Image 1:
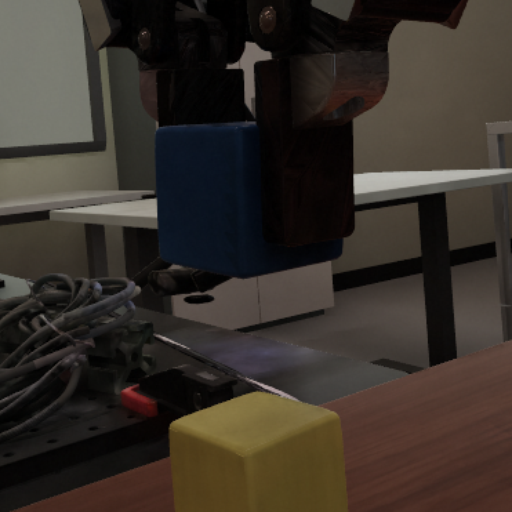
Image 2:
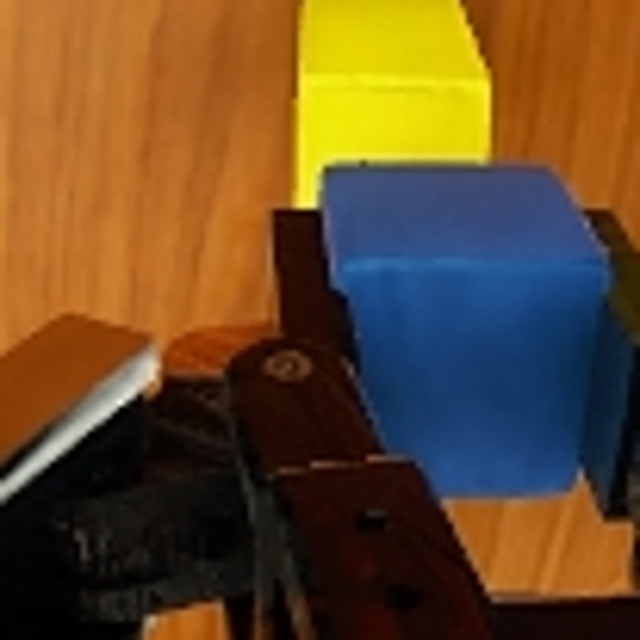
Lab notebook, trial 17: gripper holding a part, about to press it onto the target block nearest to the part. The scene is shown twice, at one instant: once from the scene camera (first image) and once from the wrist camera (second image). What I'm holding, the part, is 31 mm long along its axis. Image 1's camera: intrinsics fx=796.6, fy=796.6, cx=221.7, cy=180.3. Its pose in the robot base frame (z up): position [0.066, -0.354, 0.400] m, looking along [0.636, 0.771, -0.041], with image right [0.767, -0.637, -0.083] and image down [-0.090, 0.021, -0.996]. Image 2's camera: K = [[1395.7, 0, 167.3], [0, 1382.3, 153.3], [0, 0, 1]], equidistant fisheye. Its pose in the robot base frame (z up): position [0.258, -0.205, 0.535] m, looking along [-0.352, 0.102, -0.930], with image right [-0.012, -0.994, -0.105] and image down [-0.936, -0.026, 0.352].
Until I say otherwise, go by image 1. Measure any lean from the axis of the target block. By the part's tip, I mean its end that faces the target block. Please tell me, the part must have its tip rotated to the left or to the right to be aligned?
To the right.
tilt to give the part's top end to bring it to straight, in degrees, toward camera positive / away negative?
-3°
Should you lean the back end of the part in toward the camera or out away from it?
away
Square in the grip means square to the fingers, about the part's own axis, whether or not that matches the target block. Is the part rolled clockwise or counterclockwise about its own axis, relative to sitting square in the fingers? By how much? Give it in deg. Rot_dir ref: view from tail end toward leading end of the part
Clockwise, 1°
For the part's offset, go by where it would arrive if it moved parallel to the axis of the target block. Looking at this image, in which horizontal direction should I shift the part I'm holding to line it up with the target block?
To the left.
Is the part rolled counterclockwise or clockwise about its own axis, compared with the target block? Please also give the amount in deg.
Clockwise, 1°
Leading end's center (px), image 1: (250, 260)
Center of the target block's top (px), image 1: (253, 415)
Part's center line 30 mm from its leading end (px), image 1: (245, 126)
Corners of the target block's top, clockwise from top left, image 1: (164, 420), (257, 387), (343, 411), (247, 450)
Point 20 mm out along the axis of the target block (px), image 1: (245, 329)
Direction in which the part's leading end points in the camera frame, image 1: [0.04, 1.00, 0.09]
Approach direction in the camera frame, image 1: [0.08, 1.00, 0.04]
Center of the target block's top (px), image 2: (392, 170)
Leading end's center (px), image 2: (427, 268)
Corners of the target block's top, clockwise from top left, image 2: (297, 76), (494, 81), (481, 260), (293, 255)
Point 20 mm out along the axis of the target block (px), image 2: (398, 222)
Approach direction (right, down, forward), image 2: [0.10, -0.35, 0.93]
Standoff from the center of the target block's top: 36 mm
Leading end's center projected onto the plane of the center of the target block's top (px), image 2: (411, 167)
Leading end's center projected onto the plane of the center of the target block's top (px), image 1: (263, 417)
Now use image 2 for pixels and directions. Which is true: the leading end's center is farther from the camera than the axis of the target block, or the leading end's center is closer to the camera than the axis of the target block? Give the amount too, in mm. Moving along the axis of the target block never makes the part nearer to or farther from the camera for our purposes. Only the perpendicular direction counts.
0 mm
